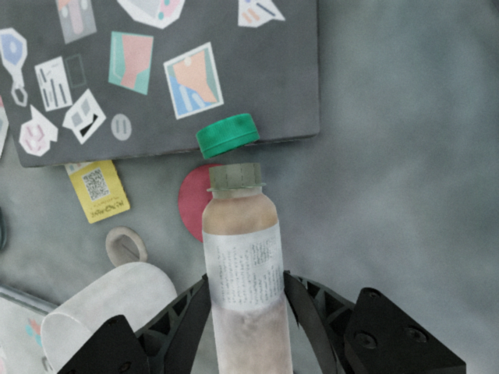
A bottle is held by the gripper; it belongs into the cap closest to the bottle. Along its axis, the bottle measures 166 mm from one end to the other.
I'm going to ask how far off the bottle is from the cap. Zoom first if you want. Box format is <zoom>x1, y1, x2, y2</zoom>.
<zoom>120, 90, 350, 320</zoom>
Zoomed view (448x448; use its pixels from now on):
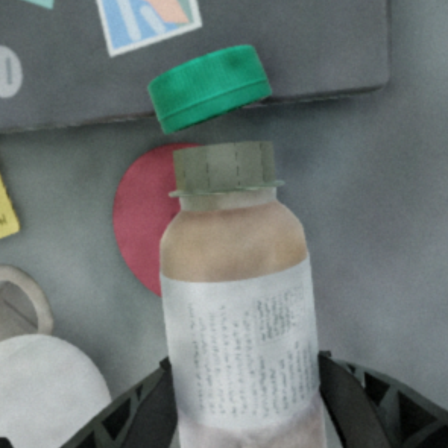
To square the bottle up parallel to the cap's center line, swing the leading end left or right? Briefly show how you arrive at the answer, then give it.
Leading end at [223, 146]
50 mm back along its center line: [238, 285]
If it were straight, that would be at [271, 270]
The difference has a component of 35.6 px left
At about 2.7 px/mm, that's 35.6 / 2.7 = 13.2 mm
Its rear end leans asin(13.2 / 50) = 15° that way, so its leading end points right
So: left
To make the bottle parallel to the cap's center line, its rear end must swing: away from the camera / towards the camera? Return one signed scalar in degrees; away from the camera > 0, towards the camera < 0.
7
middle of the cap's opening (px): [219, 114]
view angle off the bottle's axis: 87°
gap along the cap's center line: 10.8 mm
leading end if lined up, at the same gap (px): [230, 143]
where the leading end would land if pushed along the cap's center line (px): [211, 117]
